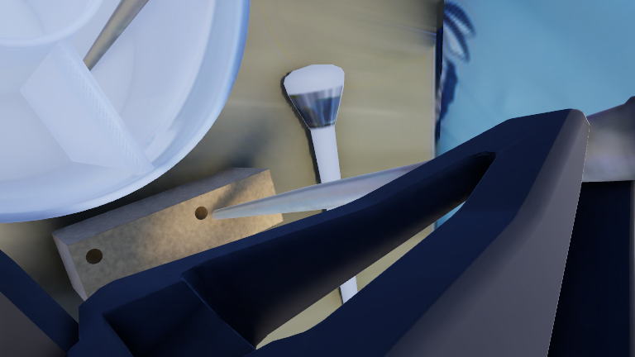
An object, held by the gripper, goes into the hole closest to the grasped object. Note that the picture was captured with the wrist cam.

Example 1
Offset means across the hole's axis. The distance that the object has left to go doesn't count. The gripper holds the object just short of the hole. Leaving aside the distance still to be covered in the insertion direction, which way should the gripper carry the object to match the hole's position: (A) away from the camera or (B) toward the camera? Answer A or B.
B
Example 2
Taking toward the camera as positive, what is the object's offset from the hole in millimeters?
-2 mm
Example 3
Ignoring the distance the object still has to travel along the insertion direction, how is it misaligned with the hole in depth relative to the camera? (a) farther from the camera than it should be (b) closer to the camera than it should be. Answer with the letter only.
a
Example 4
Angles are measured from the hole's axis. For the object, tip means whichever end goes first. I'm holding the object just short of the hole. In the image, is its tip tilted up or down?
Down
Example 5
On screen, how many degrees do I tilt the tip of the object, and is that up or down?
9°, up
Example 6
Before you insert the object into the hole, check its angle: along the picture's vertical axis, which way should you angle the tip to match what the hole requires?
Up
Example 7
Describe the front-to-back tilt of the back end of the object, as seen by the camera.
Leaning toward the camera
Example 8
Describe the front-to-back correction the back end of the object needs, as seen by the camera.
Leaning away from the camera
